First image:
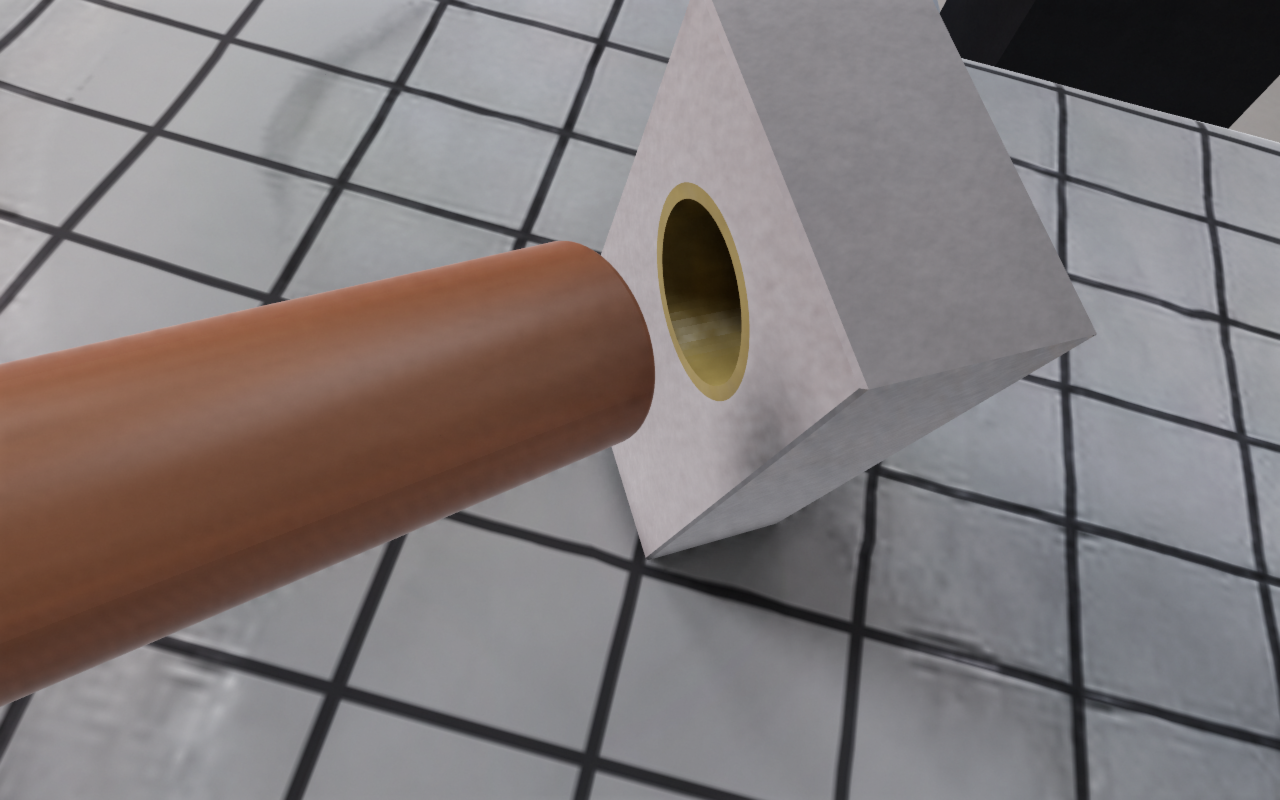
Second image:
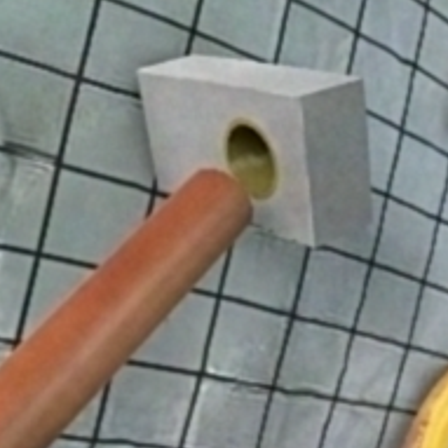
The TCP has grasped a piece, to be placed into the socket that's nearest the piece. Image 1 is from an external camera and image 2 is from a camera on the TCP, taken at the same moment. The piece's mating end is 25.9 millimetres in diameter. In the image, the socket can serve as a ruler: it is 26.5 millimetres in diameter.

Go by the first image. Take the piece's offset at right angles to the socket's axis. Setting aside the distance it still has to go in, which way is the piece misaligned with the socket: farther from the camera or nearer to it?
Nearer
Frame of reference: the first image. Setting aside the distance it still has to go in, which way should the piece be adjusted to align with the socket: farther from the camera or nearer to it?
Farther
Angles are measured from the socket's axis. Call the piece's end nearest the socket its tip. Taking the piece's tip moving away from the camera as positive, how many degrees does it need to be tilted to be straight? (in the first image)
-21°
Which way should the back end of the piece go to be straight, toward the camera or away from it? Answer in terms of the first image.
Away from the camera, by 21°.
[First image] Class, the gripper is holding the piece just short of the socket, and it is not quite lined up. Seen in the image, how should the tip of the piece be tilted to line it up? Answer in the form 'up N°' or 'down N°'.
down 5°
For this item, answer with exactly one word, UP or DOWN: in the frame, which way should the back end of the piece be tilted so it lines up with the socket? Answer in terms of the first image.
UP
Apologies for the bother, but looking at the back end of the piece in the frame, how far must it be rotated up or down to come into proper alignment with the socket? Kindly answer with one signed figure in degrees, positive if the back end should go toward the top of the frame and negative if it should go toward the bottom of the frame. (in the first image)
+5°
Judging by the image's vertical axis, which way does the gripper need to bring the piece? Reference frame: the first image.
Up
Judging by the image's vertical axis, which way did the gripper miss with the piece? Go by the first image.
Down
